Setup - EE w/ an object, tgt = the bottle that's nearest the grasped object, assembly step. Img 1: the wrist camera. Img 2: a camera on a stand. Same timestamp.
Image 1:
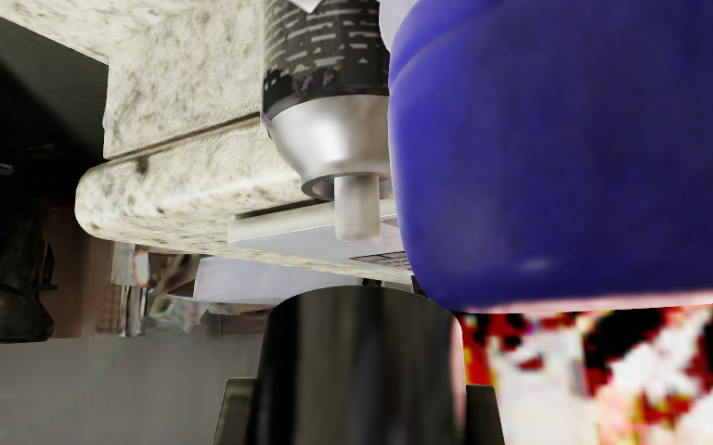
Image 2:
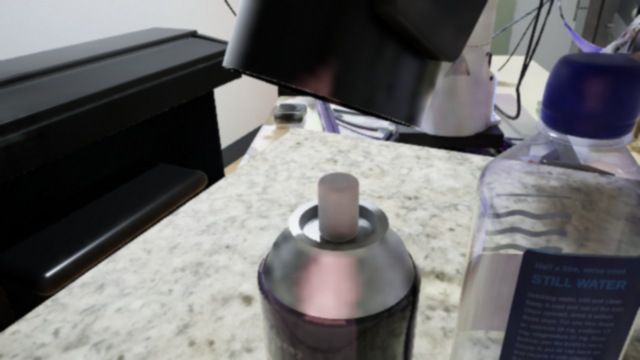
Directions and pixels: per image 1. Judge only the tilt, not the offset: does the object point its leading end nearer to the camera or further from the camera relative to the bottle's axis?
further

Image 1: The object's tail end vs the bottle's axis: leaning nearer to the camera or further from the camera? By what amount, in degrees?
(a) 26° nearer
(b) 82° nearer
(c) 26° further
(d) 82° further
a

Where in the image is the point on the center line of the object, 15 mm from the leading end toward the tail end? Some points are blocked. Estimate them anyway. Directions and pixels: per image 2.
(340, 41)

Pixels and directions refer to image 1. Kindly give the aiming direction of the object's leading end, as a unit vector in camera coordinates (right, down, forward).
[0.04, -0.79, 0.62]

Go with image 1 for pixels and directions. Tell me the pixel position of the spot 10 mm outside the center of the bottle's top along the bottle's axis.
(359, 276)

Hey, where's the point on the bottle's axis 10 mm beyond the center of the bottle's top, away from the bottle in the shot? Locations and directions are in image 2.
(338, 147)

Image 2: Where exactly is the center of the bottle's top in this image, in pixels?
(338, 179)

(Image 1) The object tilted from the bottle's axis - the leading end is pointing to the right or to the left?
right

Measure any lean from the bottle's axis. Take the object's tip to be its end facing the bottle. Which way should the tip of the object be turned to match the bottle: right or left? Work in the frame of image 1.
Left

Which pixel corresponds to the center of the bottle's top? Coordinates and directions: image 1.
(358, 239)

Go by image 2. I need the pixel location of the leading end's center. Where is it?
(322, 99)

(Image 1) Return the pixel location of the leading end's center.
(362, 335)

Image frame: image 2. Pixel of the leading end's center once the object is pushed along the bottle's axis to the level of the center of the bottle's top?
(323, 185)

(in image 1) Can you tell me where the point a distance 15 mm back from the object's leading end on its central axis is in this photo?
(361, 390)

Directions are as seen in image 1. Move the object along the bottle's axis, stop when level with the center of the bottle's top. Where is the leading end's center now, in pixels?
(359, 242)

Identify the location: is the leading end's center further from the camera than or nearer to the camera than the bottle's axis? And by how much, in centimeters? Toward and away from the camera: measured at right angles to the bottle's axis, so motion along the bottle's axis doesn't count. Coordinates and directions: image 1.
further, 0.5 cm

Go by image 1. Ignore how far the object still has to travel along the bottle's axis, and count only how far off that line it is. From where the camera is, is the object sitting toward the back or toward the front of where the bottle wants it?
back
